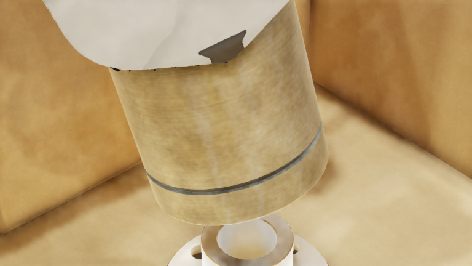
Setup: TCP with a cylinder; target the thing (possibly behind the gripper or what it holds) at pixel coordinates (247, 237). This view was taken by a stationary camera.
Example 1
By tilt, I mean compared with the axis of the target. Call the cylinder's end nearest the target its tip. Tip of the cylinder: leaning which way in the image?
Right
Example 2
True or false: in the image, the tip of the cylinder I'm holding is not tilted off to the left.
True
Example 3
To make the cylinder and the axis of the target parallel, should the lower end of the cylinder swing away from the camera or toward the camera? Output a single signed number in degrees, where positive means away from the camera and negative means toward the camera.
6
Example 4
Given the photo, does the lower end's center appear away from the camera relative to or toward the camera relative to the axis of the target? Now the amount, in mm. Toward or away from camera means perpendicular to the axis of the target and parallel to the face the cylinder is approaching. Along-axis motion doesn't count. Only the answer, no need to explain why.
0 mm
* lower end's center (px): [240, 169]
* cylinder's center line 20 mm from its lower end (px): [223, 110]
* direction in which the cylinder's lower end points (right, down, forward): [0.24, 0.83, 0.51]
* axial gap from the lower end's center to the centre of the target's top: 27 mm
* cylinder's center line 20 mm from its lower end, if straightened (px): [239, 113]
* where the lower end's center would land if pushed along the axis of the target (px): [242, 238]
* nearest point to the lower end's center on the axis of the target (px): [246, 169]
